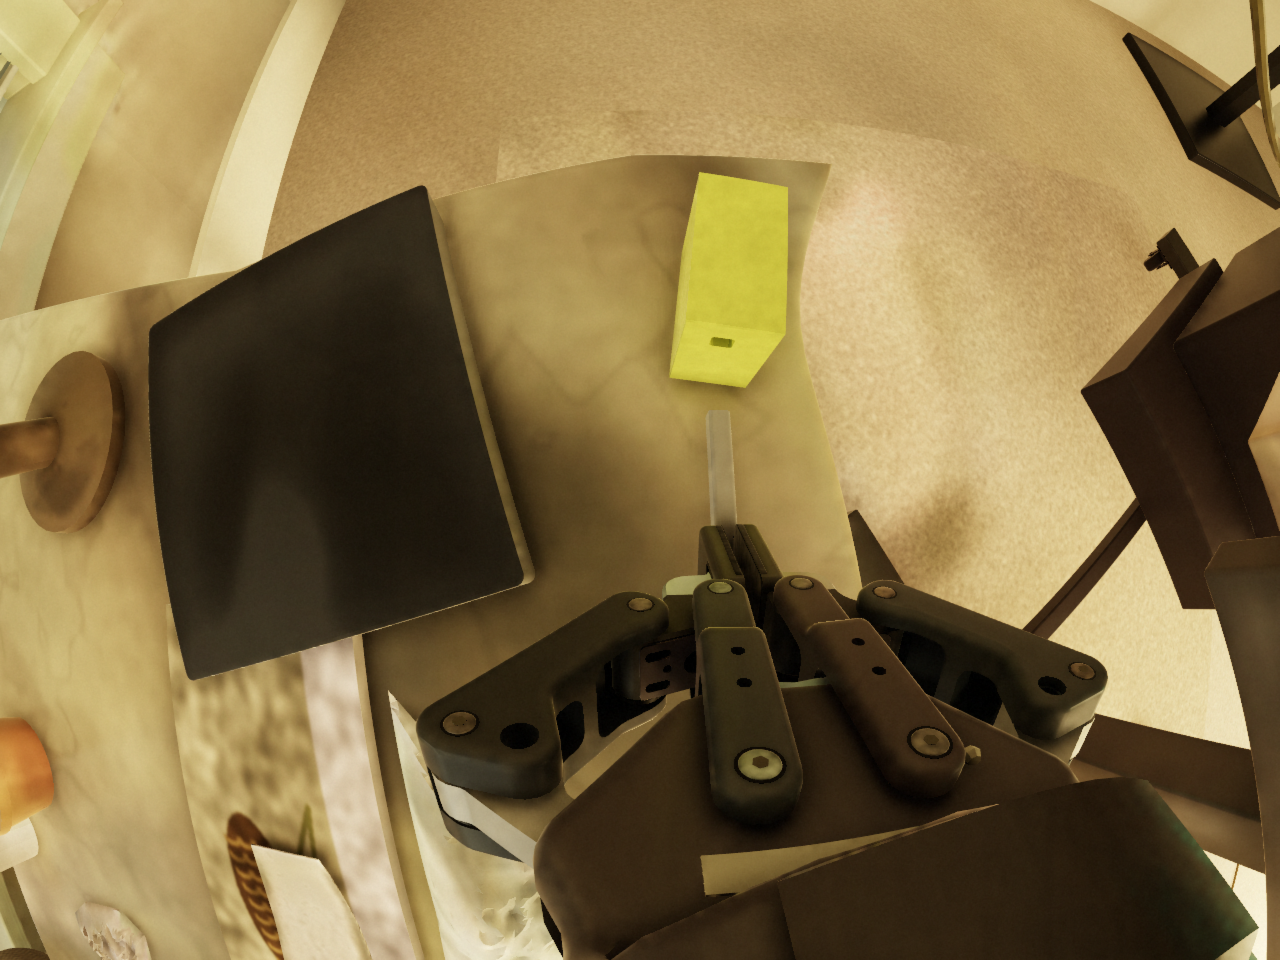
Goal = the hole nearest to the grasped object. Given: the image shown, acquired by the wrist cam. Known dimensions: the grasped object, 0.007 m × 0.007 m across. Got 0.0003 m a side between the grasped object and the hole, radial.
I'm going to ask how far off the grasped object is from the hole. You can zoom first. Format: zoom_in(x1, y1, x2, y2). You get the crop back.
zoom_in(630, 310, 890, 570)
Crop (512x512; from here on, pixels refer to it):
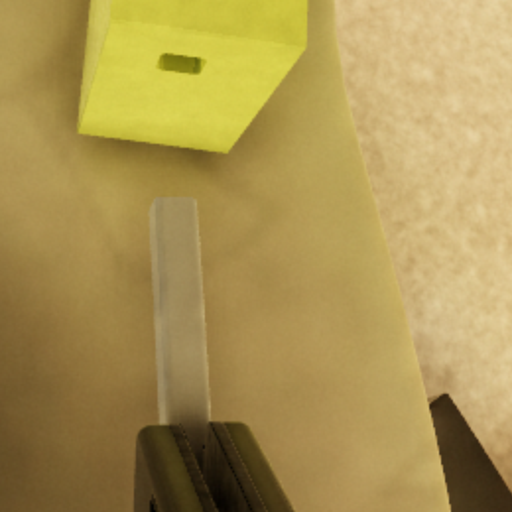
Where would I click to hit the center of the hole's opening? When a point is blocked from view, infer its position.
(181, 64)
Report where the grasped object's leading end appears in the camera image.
(172, 205)
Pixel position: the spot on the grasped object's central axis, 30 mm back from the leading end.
(182, 383)
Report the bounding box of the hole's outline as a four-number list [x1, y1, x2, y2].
[154, 52, 208, 75]
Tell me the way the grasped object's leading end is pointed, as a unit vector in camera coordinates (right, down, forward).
[-0.01, -0.95, 0.30]
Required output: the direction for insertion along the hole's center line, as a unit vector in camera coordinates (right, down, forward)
[0.11, -0.98, 0.13]
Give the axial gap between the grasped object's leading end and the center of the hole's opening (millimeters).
23.1 mm
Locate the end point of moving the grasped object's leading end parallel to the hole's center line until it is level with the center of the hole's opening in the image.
(182, 74)
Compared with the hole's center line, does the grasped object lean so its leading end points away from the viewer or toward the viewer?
Away
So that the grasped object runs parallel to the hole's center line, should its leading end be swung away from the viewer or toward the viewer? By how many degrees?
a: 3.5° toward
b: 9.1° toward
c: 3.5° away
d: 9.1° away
b
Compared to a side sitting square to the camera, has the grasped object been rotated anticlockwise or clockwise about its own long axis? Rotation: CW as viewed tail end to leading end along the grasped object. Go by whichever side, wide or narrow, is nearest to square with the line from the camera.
Clockwise
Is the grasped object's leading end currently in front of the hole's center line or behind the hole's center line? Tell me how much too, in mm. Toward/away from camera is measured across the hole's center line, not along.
Behind, 4.5 mm
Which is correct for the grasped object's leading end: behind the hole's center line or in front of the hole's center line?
Behind
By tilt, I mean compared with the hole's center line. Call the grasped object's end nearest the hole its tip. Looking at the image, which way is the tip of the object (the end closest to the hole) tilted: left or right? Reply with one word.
left
